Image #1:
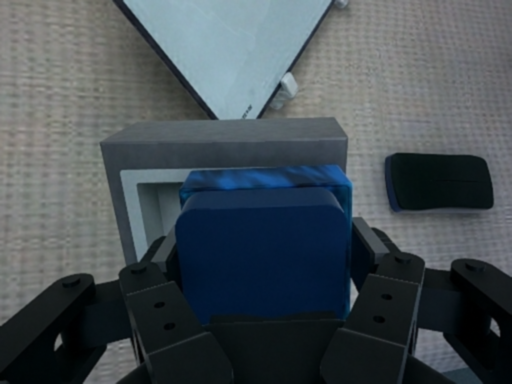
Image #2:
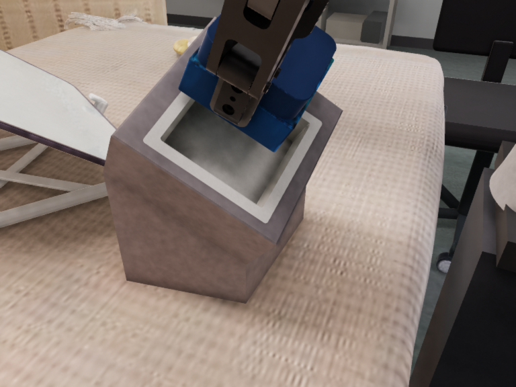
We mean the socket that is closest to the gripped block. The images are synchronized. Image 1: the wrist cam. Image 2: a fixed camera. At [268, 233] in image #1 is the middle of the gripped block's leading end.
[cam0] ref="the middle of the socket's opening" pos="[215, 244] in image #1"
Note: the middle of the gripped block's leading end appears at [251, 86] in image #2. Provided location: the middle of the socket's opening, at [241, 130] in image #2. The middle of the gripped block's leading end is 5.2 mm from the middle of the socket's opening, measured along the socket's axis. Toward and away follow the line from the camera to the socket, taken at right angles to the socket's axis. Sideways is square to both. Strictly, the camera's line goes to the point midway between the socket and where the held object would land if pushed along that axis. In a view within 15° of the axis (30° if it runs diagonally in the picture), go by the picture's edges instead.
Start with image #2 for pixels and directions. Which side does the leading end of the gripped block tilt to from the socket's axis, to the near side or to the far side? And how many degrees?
near side, 4°

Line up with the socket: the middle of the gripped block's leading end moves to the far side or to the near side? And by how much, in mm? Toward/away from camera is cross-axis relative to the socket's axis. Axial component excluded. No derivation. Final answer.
near side, 26.8 mm

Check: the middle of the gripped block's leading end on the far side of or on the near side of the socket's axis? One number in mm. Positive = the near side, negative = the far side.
-26.8

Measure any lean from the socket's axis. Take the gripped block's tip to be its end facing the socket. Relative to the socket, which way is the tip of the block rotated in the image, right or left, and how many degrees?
Right, 2 degrees

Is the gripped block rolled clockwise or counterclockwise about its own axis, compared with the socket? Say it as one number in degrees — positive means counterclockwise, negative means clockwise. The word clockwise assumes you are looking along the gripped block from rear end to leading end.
0

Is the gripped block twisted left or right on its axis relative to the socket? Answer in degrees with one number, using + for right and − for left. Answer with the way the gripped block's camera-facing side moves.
0
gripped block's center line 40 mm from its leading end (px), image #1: [272, 284]
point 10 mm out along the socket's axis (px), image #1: [211, 255]
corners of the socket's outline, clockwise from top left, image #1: [135, 182], [284, 180], [285, 299], [156, 297]
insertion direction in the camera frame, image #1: [0.07, -0.39, 0.92]
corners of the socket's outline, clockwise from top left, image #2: [220, 59], [310, 124], [264, 209], [158, 138]
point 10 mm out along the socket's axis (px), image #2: [248, 121]
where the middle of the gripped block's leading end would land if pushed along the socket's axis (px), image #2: [248, 91]
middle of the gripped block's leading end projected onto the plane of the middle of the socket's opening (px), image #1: [269, 228]
